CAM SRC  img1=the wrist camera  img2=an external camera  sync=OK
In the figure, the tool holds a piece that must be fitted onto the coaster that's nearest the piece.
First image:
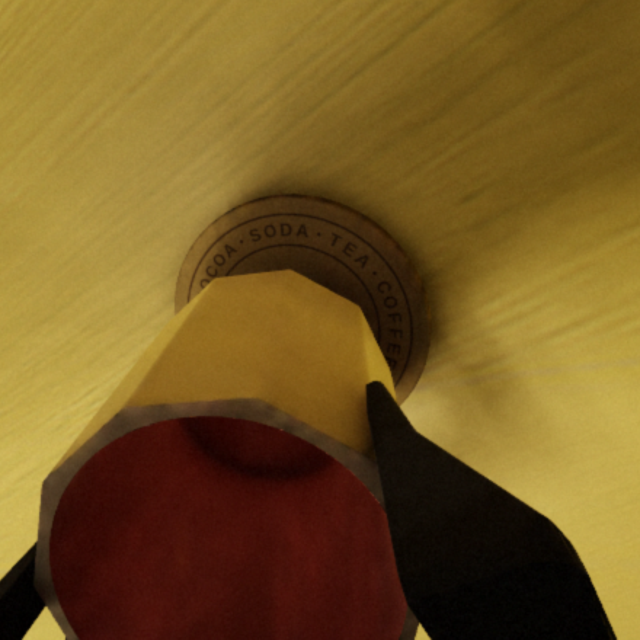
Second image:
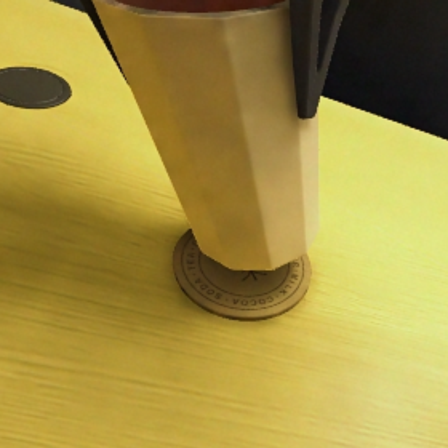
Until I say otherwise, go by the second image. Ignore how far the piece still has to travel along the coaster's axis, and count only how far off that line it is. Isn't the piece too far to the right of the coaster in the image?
Yes
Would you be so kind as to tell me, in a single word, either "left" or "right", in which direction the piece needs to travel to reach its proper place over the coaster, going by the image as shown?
left
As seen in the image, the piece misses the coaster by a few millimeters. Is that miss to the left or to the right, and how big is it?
To the right, 10 mm
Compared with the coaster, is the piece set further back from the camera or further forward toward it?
Further back
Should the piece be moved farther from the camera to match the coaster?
No
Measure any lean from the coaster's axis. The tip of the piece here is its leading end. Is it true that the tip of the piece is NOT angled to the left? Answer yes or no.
yes
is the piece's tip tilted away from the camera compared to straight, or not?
no
